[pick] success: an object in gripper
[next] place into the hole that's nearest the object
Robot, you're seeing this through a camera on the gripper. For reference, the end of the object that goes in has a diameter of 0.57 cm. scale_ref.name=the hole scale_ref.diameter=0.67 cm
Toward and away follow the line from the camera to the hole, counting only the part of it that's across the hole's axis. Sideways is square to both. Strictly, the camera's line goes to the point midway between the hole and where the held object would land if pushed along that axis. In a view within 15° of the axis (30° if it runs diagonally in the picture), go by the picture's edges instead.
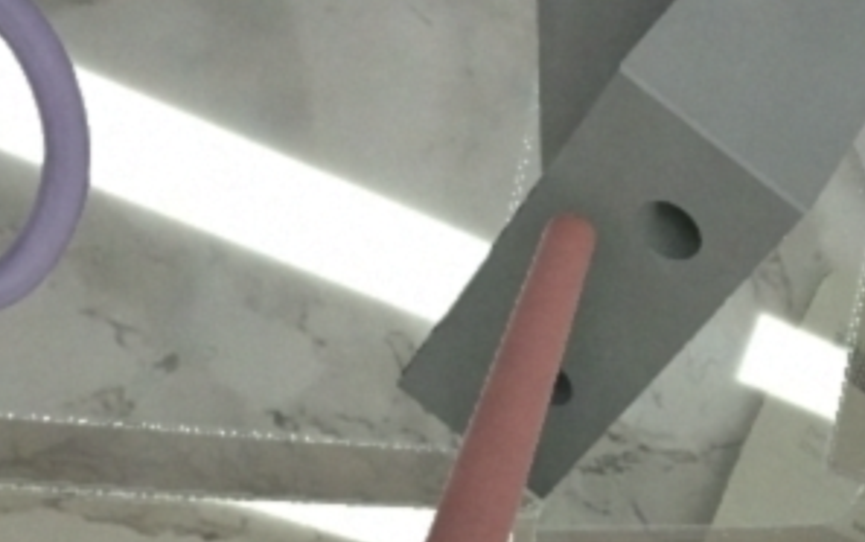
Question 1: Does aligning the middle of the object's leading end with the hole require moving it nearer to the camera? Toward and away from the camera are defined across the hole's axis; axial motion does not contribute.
yes

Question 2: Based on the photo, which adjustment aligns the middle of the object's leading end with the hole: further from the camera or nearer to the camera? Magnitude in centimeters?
0.42 cm nearer

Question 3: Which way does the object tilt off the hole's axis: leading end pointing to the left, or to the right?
left

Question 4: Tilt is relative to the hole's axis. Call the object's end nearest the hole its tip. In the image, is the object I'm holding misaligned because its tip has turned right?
No

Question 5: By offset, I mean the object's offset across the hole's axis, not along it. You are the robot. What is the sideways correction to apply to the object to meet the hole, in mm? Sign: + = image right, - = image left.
+7.1 mm

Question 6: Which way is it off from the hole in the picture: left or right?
Left
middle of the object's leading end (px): (572, 227)
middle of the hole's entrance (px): (668, 230)
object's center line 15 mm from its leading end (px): (531, 351)
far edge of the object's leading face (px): (562, 241)
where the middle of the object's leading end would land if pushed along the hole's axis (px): (588, 208)
